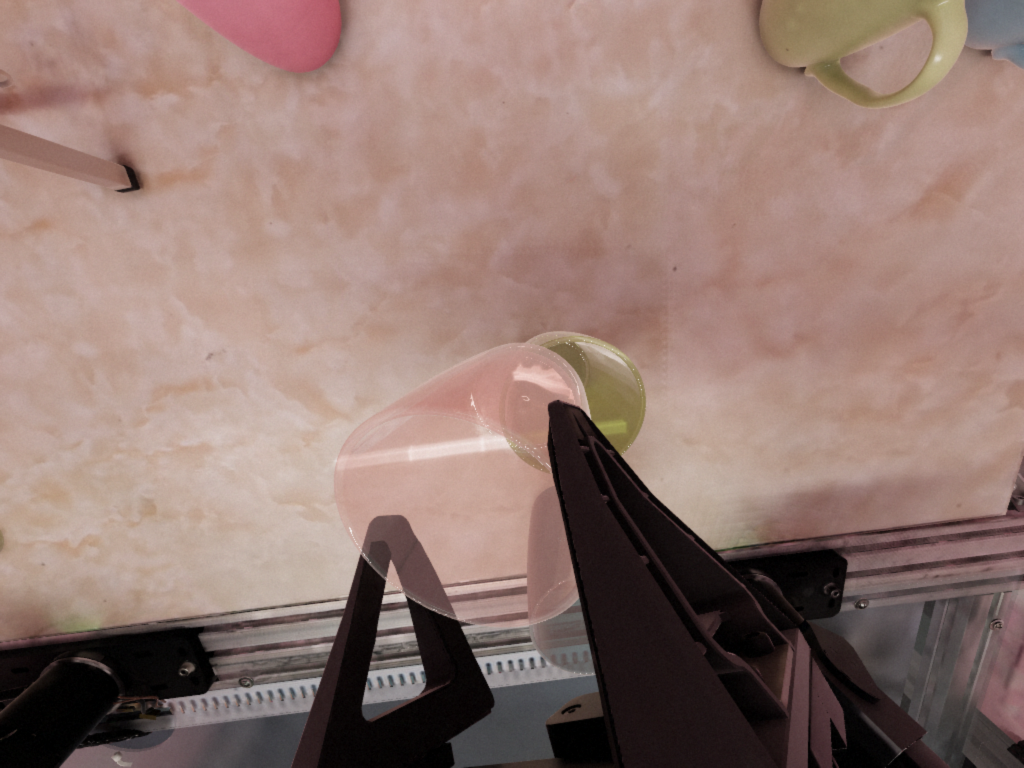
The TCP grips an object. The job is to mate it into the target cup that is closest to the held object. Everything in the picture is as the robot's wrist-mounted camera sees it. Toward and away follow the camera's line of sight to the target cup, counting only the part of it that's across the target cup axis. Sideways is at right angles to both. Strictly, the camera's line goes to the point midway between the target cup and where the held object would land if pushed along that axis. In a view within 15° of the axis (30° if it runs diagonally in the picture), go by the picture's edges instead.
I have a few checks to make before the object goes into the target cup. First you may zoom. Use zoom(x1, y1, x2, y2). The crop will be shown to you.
zoom(300, 140, 740, 580)
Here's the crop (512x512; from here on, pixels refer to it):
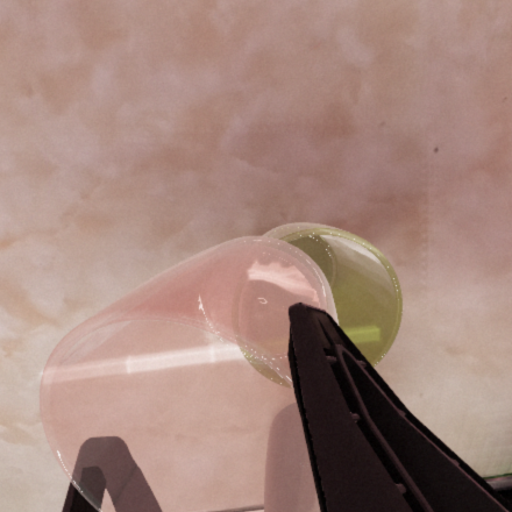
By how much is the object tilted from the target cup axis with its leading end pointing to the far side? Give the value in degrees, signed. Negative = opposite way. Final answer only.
-0.6
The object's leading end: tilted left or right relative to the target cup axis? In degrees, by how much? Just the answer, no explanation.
Right, 20.0°
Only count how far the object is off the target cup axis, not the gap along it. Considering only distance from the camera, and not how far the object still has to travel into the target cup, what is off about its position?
It is too close to the camera
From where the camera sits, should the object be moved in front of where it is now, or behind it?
behind
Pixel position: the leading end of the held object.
[262, 302]
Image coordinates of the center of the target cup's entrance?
[318, 314]
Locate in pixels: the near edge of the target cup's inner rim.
[288, 241]
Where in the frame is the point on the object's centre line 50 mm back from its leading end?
[226, 366]
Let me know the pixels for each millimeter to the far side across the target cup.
1.9
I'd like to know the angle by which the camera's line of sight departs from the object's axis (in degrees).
29.8°
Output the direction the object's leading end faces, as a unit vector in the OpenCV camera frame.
[0.27, -0.40, 0.88]
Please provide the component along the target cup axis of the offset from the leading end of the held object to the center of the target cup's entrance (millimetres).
16 mm
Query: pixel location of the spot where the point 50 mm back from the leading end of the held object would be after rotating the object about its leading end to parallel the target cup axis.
[274, 350]
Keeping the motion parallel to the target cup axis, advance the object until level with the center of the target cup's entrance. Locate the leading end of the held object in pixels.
[259, 291]
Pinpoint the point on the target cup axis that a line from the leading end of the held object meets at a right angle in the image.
[325, 327]
